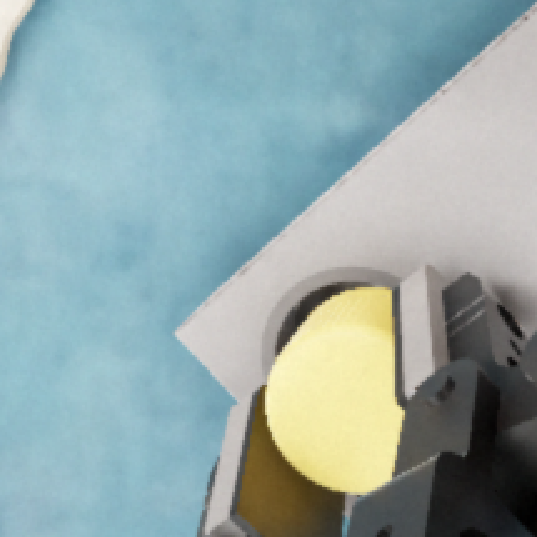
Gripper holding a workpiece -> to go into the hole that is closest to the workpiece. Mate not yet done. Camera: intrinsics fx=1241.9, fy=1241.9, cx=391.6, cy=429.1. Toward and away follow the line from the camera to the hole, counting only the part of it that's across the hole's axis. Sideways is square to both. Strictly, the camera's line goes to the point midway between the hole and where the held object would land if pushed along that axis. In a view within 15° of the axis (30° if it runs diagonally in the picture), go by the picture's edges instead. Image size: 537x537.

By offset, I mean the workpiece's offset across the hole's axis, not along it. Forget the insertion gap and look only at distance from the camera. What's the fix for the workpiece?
Move it away from the camera.
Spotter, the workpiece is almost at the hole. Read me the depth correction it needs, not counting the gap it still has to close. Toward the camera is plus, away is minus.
-2 mm
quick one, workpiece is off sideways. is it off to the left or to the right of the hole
to the right
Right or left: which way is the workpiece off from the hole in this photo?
It's off to the right.
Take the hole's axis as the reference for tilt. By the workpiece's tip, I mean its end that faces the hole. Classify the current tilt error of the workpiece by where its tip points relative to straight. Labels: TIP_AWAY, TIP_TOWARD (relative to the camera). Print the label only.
TIP_AWAY
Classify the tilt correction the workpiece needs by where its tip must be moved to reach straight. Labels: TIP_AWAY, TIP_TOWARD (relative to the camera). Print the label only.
TIP_TOWARD
